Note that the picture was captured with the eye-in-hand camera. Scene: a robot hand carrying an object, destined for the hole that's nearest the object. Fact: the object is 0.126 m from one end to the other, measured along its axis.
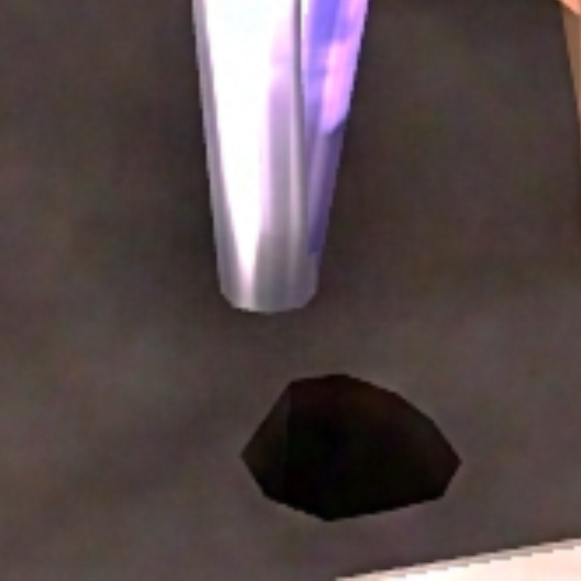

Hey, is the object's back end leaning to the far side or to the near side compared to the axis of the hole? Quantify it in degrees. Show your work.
If it were straight, the object would be seen about 32° from end-on
It's seen about 31° from end-on
Its back end leans 32 - 31 = 1° to the near side, so its leading end points to the far side
Final answer: 1° to the near side
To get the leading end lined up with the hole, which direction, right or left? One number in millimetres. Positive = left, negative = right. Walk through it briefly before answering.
Leading end at (268, 290), hole at (347, 442)
Gap along the axis ≈ 6.8 mm
Pushed straight in, it lands at (265, 352)
Its miss has a component of 88.9 px left
Scale that way ≈ 15.87 px/mm
Offset = 88.9 / 15.87 = 5.6 mm
Final answer: -5.6
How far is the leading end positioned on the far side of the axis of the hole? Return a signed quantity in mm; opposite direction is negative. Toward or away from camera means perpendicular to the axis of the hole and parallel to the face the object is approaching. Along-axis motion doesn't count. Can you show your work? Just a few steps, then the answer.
Leading end at (268, 290), hole at (347, 442)
Gap along the axis ≈ 6.8 mm
Pushed straight in, it lands at (265, 352)
Its miss has a component of 81.0 px to the far side
Scale that way ≈ 15.75 px/mm
Offset = 81.0 / 15.75 = 5.1 mm
Final answer: 5.1
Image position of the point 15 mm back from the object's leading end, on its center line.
(273, 140)
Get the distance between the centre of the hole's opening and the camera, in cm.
12.0 cm
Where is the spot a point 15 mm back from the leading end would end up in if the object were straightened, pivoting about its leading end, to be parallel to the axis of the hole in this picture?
(276, 136)
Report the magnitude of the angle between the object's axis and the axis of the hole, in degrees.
1
